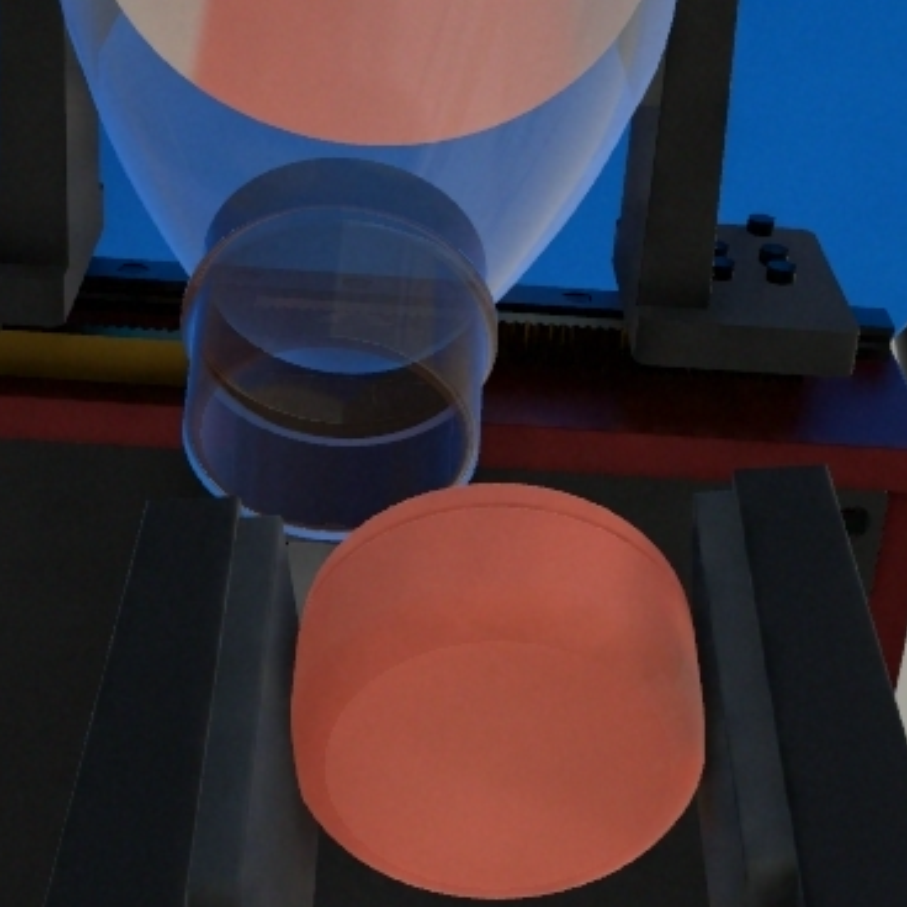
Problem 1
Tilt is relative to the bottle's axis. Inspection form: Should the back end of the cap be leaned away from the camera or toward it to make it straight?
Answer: The back end should be leaned 10° away from the camera.
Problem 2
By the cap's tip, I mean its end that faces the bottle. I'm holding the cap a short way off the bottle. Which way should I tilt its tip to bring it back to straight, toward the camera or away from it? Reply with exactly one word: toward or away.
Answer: toward
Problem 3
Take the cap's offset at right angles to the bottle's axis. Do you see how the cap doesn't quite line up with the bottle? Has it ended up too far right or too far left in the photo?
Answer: It's ended up too far right.
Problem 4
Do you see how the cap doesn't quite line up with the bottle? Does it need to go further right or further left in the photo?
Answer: It needs to go further left.
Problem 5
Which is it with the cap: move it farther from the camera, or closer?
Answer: Move it farther from the camera, 5.3 mm.
